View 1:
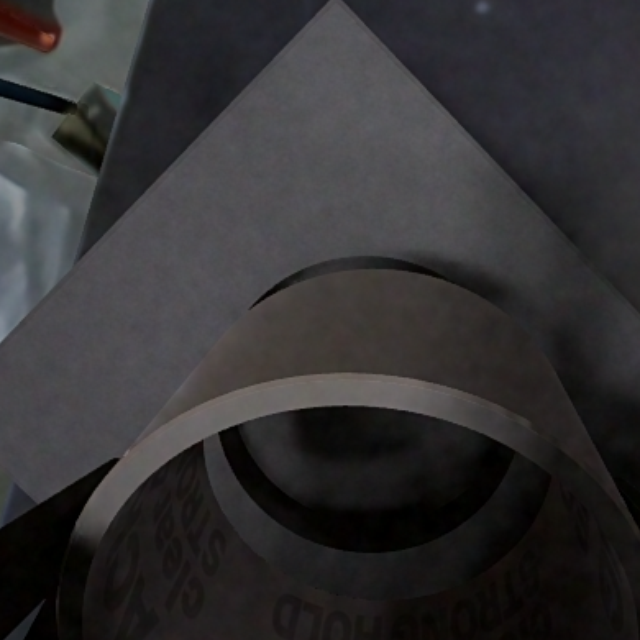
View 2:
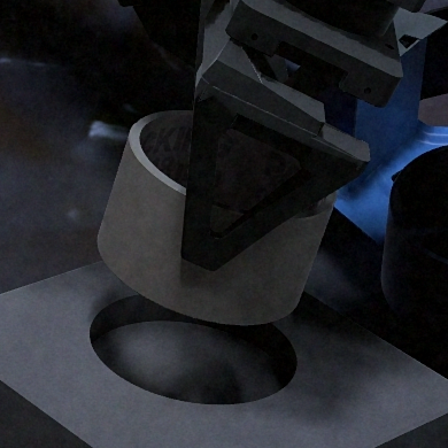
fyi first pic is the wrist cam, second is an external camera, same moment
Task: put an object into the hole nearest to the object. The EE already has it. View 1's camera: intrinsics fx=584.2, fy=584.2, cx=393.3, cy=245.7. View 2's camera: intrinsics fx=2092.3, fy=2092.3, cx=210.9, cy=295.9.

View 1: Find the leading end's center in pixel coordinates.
(377, 454)
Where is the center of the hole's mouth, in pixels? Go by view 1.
(367, 408)
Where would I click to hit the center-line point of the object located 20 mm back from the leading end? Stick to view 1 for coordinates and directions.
(371, 517)
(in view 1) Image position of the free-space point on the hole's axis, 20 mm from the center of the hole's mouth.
(360, 440)
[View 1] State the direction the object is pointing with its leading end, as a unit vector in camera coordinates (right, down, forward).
[0.03, -0.23, 0.97]
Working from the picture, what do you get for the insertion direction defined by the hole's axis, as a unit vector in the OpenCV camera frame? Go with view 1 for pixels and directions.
[0.03, -0.11, 0.99]
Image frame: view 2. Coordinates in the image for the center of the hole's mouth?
(193, 346)
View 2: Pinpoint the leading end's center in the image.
(198, 266)
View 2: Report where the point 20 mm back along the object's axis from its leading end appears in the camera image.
(213, 224)
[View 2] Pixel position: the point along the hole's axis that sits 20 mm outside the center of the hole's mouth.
(201, 303)
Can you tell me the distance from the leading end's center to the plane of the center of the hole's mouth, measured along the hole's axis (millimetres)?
33.9
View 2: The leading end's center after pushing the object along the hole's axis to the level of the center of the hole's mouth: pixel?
(185, 338)
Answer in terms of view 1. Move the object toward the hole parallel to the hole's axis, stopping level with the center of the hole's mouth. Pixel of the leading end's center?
(384, 397)
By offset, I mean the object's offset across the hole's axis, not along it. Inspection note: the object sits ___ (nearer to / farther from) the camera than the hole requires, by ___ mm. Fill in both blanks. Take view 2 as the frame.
Farther from, 4.5 mm
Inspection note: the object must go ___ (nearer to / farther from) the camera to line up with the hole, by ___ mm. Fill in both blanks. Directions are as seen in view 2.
Nearer to, 4.5 mm
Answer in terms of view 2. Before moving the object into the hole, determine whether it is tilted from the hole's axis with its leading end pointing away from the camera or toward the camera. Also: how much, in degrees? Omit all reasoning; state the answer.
1 deg toward
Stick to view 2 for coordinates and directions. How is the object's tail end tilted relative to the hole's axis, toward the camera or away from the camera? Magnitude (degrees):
1 deg away
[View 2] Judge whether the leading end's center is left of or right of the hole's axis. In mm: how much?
3.9 mm left
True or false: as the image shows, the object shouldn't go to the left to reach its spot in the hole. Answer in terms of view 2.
True
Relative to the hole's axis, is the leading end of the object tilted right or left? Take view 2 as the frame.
Left
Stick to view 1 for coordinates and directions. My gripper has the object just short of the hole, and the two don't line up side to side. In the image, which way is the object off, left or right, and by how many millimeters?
Right, 4.3 mm
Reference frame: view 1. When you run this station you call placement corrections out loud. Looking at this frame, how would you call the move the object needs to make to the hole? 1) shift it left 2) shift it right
1
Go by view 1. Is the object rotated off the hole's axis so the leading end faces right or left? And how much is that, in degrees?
1 deg left
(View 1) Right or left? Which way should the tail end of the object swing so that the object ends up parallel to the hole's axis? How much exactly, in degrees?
1 deg left
